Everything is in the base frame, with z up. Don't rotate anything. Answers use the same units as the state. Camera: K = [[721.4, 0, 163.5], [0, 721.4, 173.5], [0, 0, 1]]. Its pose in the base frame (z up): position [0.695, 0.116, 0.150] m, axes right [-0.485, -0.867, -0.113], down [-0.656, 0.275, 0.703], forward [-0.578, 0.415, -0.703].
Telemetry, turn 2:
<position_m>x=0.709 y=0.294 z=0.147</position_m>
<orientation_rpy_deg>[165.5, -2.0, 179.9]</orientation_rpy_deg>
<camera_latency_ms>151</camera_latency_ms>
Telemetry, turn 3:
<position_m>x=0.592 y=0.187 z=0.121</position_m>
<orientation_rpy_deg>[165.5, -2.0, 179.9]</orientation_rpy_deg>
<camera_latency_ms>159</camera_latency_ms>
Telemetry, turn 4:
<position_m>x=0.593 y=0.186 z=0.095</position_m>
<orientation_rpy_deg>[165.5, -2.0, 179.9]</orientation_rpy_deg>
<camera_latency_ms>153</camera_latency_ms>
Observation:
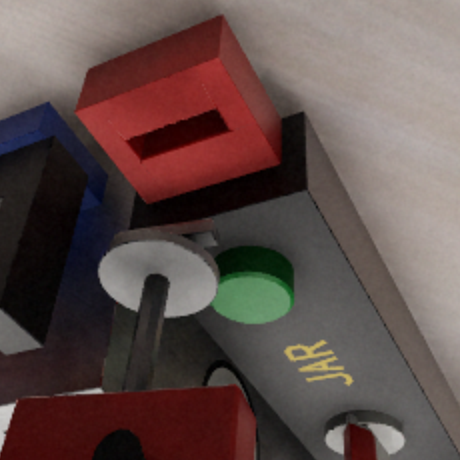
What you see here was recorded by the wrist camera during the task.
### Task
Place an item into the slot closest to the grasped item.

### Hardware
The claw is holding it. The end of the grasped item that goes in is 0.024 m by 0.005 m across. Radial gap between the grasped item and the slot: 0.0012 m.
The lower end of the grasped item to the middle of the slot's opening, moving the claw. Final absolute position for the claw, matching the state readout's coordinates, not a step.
x=0.592 y=0.188 z=0.061

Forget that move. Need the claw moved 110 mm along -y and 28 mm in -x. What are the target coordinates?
x=0.565 y=0.076 z=0.095

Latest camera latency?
153 ms
